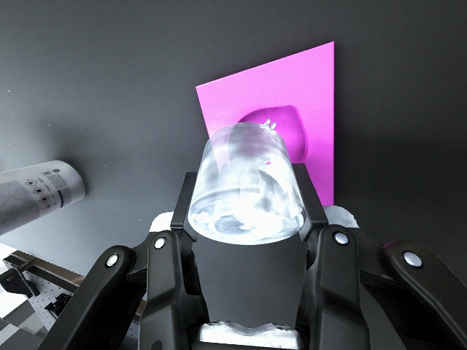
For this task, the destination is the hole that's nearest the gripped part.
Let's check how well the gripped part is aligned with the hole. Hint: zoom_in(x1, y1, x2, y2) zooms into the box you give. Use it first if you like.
zoom_in(180, 50, 360, 230)
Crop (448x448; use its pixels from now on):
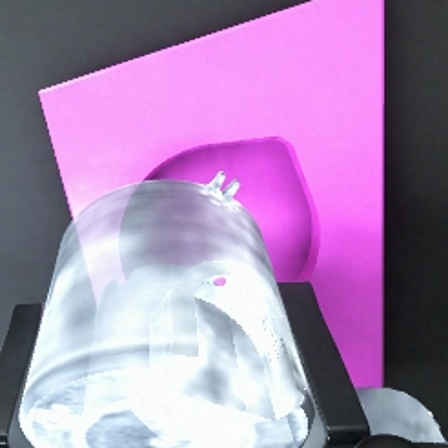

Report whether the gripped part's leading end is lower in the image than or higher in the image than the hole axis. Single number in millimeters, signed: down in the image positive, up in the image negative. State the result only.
+4.4

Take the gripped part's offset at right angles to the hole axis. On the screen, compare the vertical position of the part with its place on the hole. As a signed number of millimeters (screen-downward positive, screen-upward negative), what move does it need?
-4.4 mm

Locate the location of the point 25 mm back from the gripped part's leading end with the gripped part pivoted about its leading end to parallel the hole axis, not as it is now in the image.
(148, 297)

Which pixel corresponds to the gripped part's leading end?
(164, 267)

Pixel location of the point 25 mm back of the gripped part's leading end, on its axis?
(166, 336)

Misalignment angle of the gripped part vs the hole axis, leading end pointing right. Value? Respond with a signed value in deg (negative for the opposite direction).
-10

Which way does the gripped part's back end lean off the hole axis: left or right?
Right

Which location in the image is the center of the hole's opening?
(218, 243)

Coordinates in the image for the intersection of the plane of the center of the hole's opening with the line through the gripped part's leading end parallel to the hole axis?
(171, 255)

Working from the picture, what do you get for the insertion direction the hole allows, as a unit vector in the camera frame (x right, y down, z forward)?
[0.22, -0.37, 0.90]

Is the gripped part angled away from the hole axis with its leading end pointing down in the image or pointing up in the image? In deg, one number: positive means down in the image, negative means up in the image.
-26

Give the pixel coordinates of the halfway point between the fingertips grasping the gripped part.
(161, 304)
